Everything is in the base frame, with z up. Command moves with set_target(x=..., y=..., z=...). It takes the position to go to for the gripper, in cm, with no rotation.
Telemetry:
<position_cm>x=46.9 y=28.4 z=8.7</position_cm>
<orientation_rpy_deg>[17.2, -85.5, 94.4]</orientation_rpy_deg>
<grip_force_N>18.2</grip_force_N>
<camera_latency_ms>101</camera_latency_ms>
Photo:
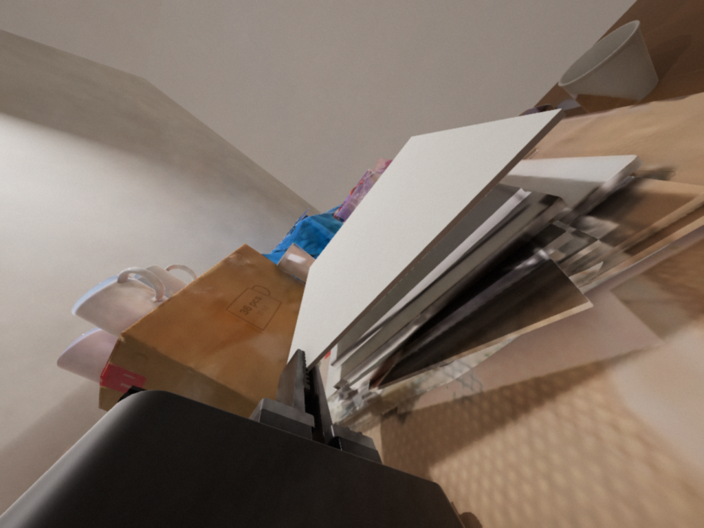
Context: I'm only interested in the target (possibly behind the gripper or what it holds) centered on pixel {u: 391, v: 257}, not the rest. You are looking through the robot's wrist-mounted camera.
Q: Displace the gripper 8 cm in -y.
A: set_target(x=46.9, y=20.4, z=8.7)
